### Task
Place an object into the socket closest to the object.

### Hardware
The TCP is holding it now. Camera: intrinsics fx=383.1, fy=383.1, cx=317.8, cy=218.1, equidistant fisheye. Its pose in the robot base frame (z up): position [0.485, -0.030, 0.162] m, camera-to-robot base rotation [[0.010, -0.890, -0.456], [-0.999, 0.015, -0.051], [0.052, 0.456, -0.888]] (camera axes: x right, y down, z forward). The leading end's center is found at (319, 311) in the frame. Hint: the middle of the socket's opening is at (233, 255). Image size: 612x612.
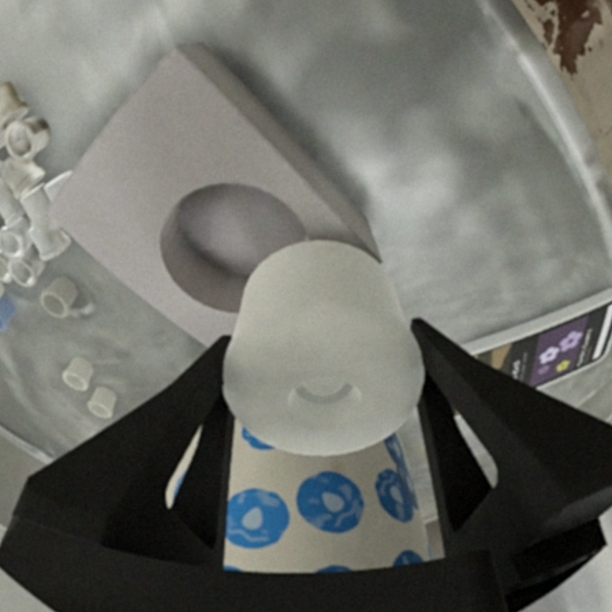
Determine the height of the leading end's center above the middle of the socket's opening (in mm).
15.2 mm
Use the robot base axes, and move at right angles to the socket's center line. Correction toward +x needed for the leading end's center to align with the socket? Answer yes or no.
Yes
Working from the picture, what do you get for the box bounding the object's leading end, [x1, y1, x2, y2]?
[242, 240, 395, 369]
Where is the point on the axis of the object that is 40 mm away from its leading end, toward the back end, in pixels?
(323, 386)
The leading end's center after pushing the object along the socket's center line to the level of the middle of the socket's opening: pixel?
(317, 287)
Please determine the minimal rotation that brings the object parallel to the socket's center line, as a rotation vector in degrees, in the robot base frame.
[1, -8, 0]
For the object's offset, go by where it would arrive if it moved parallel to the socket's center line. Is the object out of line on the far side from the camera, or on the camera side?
On the far side from the camera, 12.3 mm.
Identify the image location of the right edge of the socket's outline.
(310, 261)
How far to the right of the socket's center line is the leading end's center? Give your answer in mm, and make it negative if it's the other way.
33.7
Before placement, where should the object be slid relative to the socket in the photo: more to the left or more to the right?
It should be slid more to the left.
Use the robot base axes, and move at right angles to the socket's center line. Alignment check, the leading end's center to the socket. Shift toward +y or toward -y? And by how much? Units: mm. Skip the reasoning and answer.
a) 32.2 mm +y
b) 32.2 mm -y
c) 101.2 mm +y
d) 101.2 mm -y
a
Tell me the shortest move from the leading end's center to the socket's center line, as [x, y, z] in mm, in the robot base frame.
[15.8, 32.2, 0.0]
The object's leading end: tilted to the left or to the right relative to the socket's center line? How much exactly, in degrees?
Right, 2.3°
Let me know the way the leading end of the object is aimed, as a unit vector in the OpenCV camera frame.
[-0.03, -0.32, 0.95]
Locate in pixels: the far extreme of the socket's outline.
(234, 313)
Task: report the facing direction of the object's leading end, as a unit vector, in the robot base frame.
[-0.15, -0.03, -0.99]
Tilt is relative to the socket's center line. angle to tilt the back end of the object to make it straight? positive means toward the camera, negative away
-8.3°
